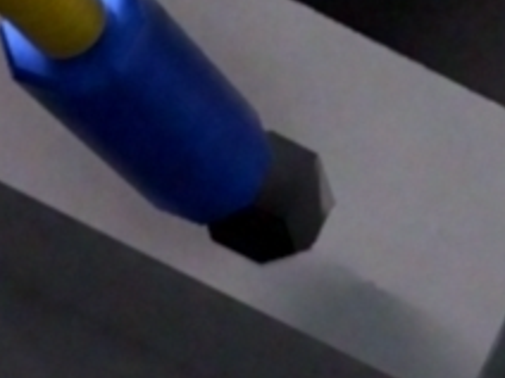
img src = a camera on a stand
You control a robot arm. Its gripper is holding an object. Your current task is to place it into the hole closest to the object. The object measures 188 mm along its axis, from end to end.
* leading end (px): (211, 164)
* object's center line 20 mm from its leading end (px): (147, 100)
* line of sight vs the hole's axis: 18 degrees
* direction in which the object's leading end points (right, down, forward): [0.18, 0.39, 0.90]
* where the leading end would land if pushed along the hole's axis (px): (196, 204)
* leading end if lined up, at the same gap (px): (284, 156)
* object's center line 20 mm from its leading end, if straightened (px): (232, 107)
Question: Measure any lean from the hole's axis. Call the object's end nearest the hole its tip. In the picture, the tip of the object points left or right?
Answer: right
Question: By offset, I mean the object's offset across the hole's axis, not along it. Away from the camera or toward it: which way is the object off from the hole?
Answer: toward
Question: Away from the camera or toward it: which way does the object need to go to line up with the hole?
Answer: away
